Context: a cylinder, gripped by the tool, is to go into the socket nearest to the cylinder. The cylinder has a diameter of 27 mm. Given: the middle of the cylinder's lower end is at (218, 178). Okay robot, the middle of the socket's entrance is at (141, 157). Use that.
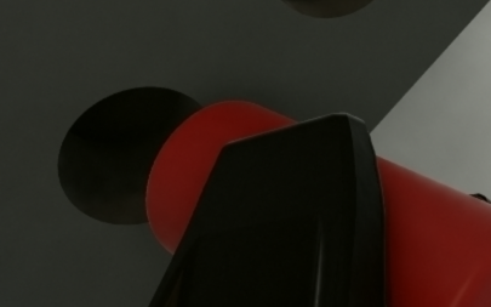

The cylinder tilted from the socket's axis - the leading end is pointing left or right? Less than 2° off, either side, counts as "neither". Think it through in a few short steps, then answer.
Leading end at (218, 178)
30 mm back along its center line: (336, 246)
If it were straight, that would be at (274, 294)
The difference has a component of 76.8 px right
At about 7.55 px/mm, that's 76.8 / 7.55 = 10.2 mm
Its tail end leans asin(10.2 / 30) = 20° that way, so its leading end points left
Answer: left

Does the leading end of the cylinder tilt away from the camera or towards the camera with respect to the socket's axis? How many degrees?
away, 2°

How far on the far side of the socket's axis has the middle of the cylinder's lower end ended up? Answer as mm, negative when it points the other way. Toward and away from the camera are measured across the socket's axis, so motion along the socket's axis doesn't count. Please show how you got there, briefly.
Leading end at (218, 178), socket at (141, 157)
Gap along the axis ≈ 18.1 mm
Pushed straight in, it lands at (194, 128)
Its miss has a component of 6.8 px towards the camera
Scale that way ≈ 4.68 px/mm
Offset = 6.8 / 4.68 = 1.5 mm
Answer: -1.5

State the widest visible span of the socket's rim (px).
165 px

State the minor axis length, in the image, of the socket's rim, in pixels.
133 px

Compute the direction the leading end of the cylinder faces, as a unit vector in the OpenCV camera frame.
[-0.70, -0.17, 0.70]

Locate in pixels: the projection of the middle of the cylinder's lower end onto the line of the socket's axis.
(160, 212)

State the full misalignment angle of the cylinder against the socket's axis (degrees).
20°
